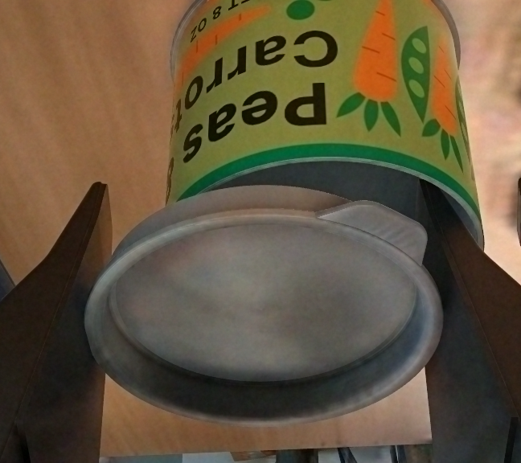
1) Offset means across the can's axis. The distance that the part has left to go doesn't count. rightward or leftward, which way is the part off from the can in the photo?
leftward
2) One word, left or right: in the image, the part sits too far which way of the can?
left
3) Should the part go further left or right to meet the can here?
right
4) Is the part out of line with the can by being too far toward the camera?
Yes
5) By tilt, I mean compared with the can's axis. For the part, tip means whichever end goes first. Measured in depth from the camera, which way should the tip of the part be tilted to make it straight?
Toward the camera
